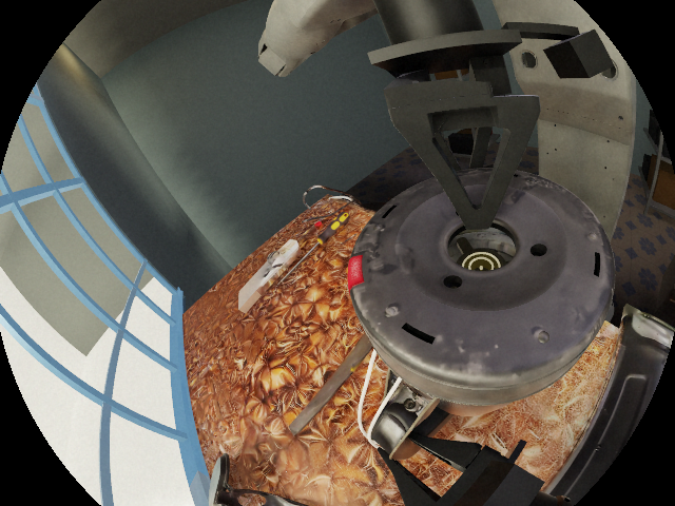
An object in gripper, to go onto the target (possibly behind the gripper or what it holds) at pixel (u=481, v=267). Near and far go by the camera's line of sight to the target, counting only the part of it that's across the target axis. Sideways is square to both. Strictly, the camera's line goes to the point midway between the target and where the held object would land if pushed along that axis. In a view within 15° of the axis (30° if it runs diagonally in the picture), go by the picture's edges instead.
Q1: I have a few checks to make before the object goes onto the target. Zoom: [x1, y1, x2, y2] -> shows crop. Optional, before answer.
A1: [330, 180, 650, 500]
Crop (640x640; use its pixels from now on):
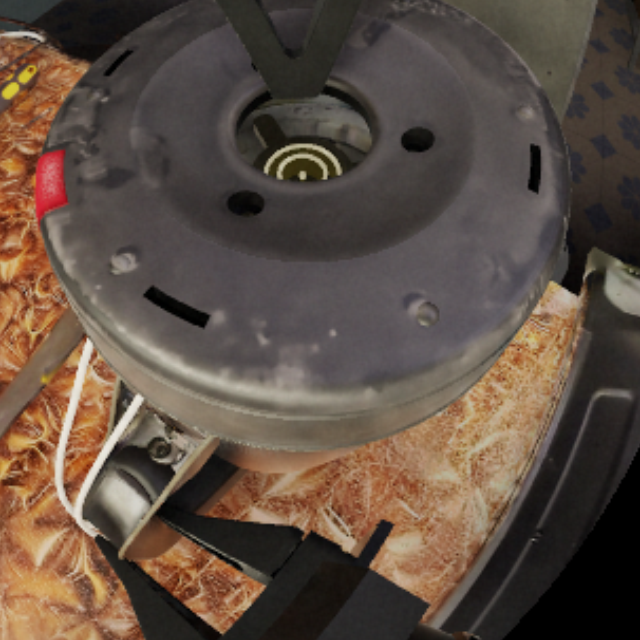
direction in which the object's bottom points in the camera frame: [0.41, 0.70, 0.58]
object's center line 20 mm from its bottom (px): (303, 130)
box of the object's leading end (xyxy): [61, 35, 539, 451]

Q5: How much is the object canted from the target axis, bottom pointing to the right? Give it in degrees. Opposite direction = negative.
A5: 0
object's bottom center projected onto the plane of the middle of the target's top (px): (303, 187)
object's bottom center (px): (304, 179)

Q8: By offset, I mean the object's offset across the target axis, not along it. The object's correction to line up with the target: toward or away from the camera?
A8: Away

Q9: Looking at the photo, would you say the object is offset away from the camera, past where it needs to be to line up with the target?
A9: No
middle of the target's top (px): (302, 175)
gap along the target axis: 3.3 mm
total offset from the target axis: 4.8 mm
